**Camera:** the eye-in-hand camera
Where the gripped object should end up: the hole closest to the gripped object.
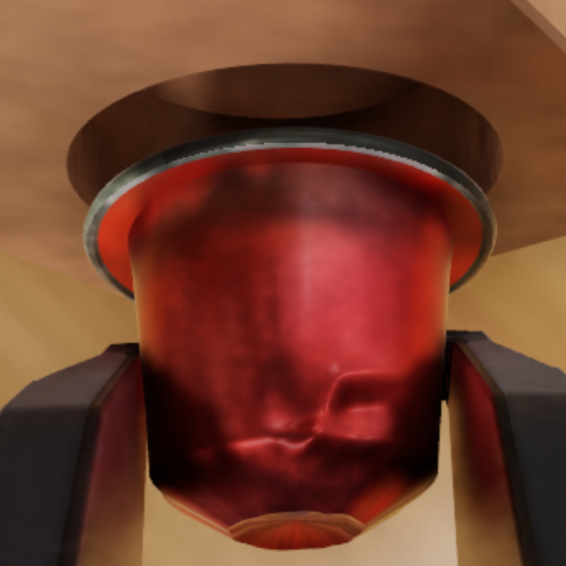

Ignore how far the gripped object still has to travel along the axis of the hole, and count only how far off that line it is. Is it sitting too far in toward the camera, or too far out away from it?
Too far out away from it
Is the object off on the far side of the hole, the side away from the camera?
Yes
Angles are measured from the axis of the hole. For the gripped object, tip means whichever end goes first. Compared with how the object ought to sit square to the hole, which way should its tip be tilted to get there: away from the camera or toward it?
Toward it
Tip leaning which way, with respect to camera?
Away from the camera.
